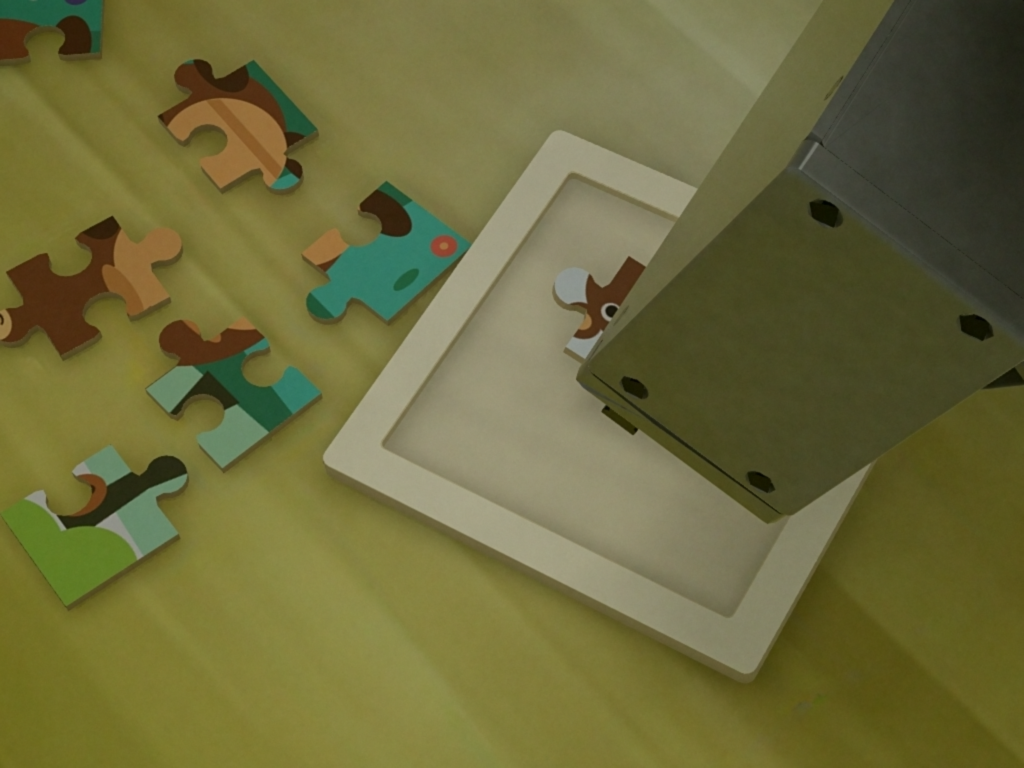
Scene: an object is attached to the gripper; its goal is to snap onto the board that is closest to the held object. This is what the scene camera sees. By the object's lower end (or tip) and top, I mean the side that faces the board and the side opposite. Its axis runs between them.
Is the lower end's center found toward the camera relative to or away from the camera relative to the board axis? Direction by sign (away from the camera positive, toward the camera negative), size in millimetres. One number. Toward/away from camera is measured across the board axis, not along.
-0.4

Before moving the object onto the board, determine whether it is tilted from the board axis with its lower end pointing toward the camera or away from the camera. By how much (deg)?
away, 2.9°

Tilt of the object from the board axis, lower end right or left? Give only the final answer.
left

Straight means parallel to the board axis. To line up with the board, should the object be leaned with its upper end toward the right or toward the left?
Its upper end should be leaned toward the left.
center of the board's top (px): (645, 385)
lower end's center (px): (650, 341)
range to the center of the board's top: 49.2 cm
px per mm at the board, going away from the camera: 3.7
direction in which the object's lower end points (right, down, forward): [-0.21, 0.46, 0.86]
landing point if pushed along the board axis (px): (648, 387)
